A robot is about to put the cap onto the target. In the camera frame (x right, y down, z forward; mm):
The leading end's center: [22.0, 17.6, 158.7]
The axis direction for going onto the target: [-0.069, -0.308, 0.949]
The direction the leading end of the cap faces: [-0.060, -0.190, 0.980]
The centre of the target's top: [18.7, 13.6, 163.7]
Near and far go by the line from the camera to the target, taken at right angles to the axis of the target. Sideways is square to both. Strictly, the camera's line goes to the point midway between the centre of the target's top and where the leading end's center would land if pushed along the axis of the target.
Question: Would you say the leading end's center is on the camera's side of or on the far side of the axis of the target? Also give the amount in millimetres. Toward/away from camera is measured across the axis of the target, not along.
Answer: Far side, 3.2 mm
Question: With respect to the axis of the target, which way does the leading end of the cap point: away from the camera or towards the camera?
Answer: Away
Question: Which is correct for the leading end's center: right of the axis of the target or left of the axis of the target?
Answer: Right
